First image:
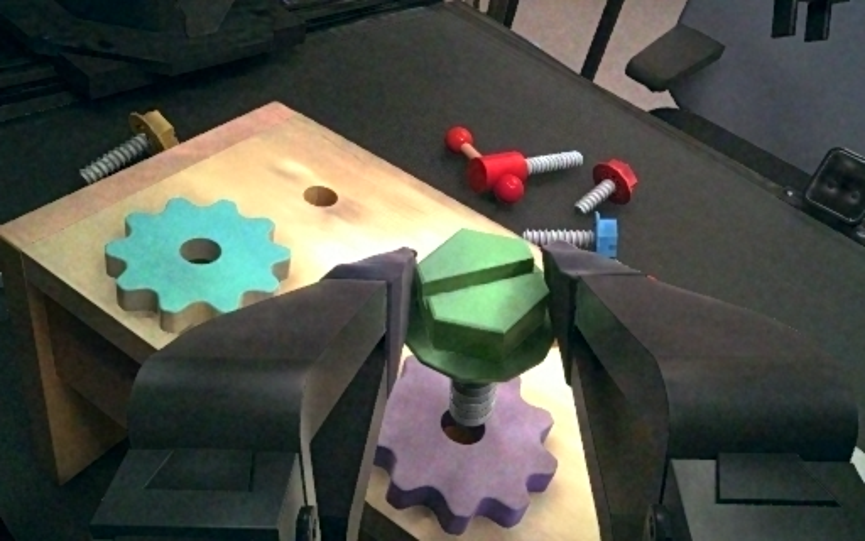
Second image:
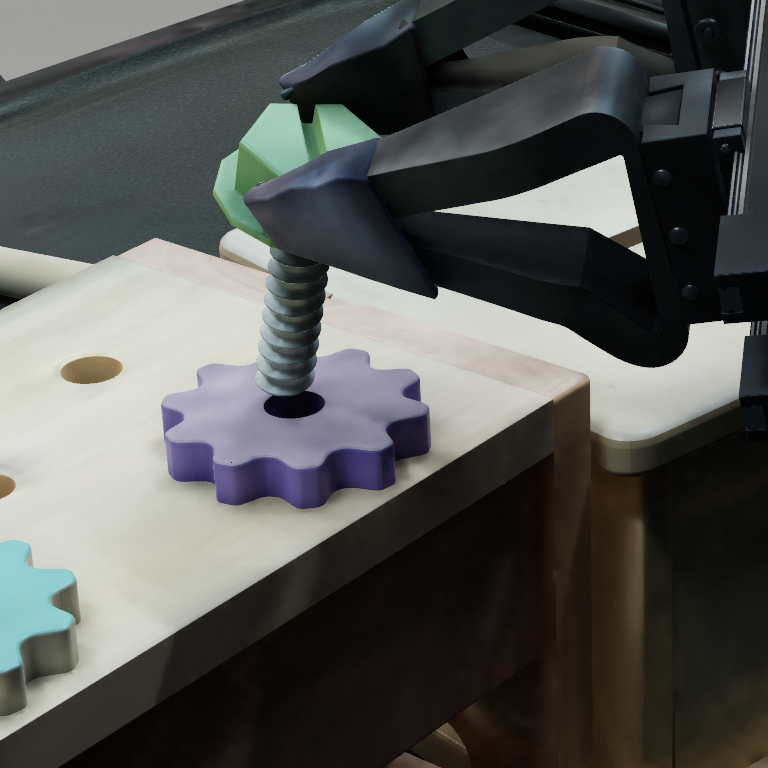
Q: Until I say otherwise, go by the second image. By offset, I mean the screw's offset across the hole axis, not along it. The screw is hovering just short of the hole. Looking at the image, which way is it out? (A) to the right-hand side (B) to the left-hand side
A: B
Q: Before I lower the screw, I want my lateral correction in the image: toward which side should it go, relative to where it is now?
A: The right.
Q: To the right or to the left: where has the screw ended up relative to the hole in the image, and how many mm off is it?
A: To the left, 2.1 mm
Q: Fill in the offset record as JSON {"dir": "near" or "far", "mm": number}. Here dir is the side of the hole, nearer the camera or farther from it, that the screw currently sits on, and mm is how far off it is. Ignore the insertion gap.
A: {"dir": "far", "mm": 1.2}
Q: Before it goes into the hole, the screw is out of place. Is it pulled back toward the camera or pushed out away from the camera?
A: Pushed out
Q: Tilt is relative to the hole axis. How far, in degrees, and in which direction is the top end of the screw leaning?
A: 9° to the right
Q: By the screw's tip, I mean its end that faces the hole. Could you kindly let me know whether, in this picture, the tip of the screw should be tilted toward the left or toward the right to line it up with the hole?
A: The tip should be tilted toward the right.
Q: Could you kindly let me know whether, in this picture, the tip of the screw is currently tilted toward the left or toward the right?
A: The tip is tilted toward the left.
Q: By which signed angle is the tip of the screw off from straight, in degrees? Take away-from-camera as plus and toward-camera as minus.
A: +15°
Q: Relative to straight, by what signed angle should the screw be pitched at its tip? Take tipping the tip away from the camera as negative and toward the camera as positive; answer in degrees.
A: +15°
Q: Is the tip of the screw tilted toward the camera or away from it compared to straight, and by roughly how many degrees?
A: Away from the camera, 15°
